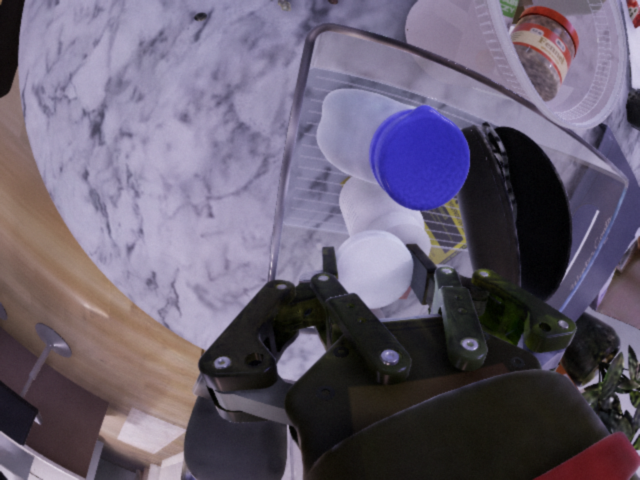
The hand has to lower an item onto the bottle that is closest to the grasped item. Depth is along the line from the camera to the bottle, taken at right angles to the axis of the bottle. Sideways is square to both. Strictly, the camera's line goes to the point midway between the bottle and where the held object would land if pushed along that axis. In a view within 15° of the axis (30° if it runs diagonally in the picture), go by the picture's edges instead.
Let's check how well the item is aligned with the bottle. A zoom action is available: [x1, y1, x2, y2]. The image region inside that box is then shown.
[280, 150, 470, 340]
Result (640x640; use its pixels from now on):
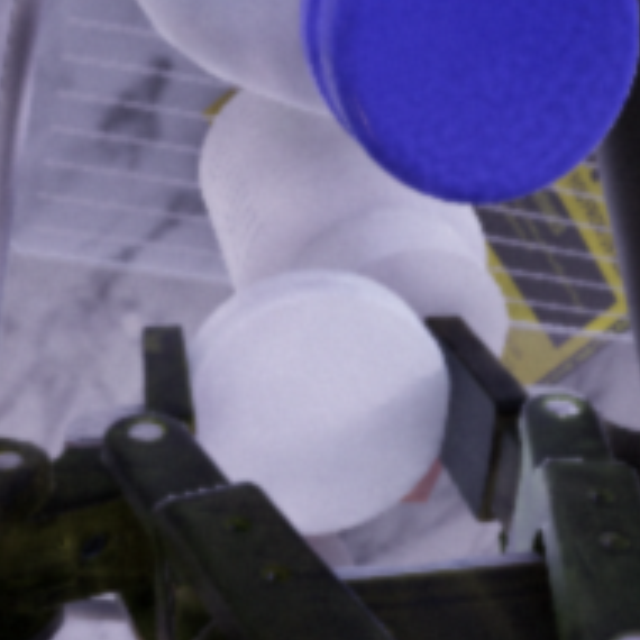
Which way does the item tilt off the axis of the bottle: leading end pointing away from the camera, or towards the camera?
away
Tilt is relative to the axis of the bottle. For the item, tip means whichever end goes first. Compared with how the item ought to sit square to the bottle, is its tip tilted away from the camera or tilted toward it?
Away from the camera
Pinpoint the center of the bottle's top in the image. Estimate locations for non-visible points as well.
(407, 347)
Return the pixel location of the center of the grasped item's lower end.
(307, 392)
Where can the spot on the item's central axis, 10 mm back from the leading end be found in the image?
(318, 419)
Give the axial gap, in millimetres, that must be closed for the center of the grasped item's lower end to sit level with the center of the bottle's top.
5.1 mm
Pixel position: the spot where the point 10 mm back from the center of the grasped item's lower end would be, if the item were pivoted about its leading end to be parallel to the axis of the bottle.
(321, 427)
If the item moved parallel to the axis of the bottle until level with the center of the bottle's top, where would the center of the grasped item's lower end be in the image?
(301, 376)
